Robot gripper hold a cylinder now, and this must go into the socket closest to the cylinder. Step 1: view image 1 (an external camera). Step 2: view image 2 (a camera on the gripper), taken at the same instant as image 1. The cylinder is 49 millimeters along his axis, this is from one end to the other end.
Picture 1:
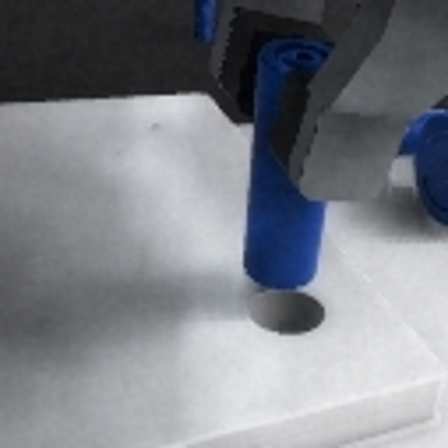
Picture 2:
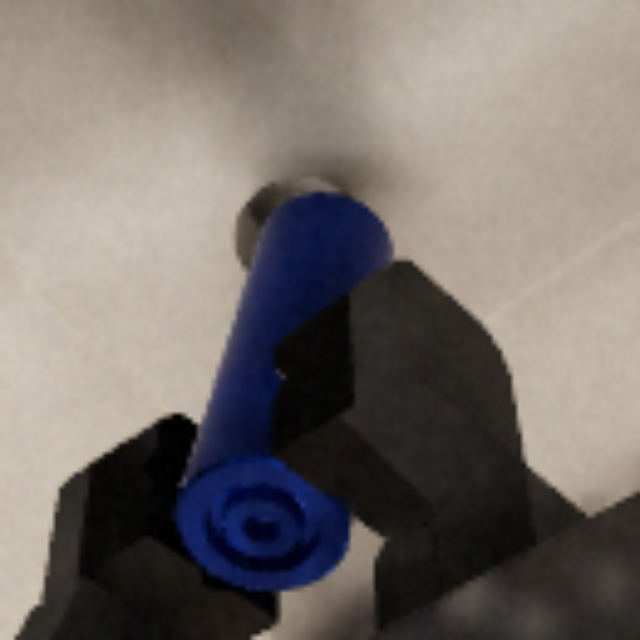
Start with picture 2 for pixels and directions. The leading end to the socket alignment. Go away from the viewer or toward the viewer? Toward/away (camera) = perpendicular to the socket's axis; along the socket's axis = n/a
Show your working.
Picture 2: leading end at (326, 250), socket at (301, 239)
Picture 1: leading end at (280, 267), socket at (286, 310)
Let g be the gap along the axis, d the offset away from picture 2's camera, and s the offset to the right in picture 2
s ≈ 3.1 mm
In picture 2 it looks 0.9 mm out along the axis: 0.47 g + 0.88 d - 0.02 s = 0.9
In picture 1 it looks 9.2 mm out along the axis: 0.81 g - 0.18 d + 0.56 s = 9.2
Solving: g = 8.5 mm, d = -3.4 mm
Answer: Away

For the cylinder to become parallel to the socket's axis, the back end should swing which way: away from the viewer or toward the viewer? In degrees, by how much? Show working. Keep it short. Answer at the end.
If it were straight, the cylinder would be seen about 29° from end-on
It's seen about 32° from end-on
Its back end leans 32 - 29 = 3° away from the viewer, so its leading end points toward the viewer
Answer: 3 degrees toward

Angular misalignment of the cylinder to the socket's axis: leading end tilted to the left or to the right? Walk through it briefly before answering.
Leading end at (326, 250)
30 mm back along its center line: (290, 401)
If it were straight, that would be at (316, 392)
The difference has a component of 25.0 px to the left
At about 9.9 px/mm, that's 25.0 / 9.9 = 2.5 mm
Its back end leans asin(2.5 / 30) = 5° that way, so its leading end points to the right
Answer: Right

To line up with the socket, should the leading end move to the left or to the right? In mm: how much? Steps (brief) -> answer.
Leading end at (326, 250), socket at (301, 239)
Gap along the axis ≈ 8.5 mm
Pushed straight in, it lands at (328, 217)
Its miss has a component of 25.0 px to the right
Scale that way ≈ 8.08 px/mm
Offset = 25.0 / 8.08 = 3.1 mm
Answer: 3.1 mm left
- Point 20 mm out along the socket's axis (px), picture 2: (293, 323)
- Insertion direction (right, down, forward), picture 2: [0.05, -0.47, 0.88]
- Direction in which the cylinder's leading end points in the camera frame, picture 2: [0.14, -0.51, 0.85]
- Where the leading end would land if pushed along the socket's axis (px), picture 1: (277, 299)

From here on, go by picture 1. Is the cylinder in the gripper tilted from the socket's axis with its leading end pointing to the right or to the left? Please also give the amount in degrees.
1 degree left

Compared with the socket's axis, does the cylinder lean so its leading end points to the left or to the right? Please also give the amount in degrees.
1 degree left
